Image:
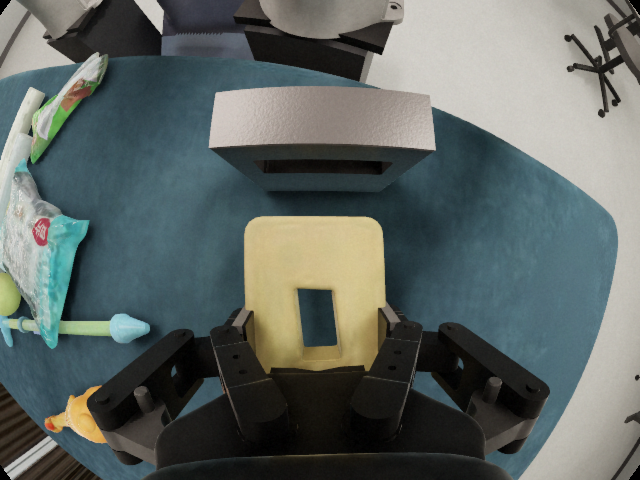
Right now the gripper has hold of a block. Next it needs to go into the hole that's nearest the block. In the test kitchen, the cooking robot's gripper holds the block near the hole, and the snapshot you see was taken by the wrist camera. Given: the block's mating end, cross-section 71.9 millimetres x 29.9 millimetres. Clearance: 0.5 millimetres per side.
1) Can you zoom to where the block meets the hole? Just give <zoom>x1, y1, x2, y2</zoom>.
<zoom>170, 120, 520, 470</zoom>
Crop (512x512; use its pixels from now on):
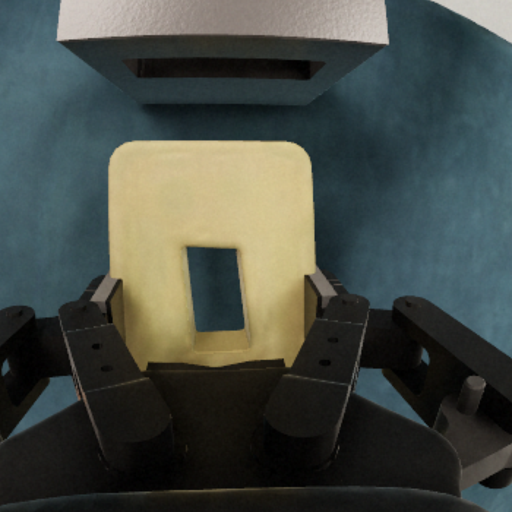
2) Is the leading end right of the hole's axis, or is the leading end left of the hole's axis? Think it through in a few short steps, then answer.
Leading end at [210, 147], hole at [223, 68]
Gap along the axis ≈ 30.0 mm
Pushed straight in, it lands at [211, 70]
Its miss has a component of 12.6 px left
Scale that way ≈ 2.6 px/mm
Offset = 12.6 / 2.6 = 4.8 mm
Answer: left
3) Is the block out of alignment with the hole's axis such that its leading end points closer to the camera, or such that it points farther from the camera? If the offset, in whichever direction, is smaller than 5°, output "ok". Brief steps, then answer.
If it were straight, the block would be seen about 87° from end-on
It's seen about 80° from end-on
Its rear end leans 87 - 80 = 7° closer to the camera, so its leading end points farther from the camera
Answer: farther
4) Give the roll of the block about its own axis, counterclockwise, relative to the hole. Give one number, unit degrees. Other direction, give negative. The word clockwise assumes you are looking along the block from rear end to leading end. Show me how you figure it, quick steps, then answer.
Across its leading end, its midline runs from [128, 147] to [291, 147]
Matched to the hole, that would run from [129, 147] to [292, 147]
So it's rolled about 1° clockwise
Answer: -1
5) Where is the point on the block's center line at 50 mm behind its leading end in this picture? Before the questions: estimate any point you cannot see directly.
[209, 279]
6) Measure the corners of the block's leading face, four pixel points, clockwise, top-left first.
[120, 139], [300, 140], [285, 153], [135, 153]
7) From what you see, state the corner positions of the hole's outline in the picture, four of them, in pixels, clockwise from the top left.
[120, 59], [327, 61], [309, 80], [138, 78]
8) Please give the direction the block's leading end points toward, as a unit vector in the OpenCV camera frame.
[0.00, -0.99, 0.10]
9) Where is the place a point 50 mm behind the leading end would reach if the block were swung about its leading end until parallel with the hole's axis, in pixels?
[209, 276]
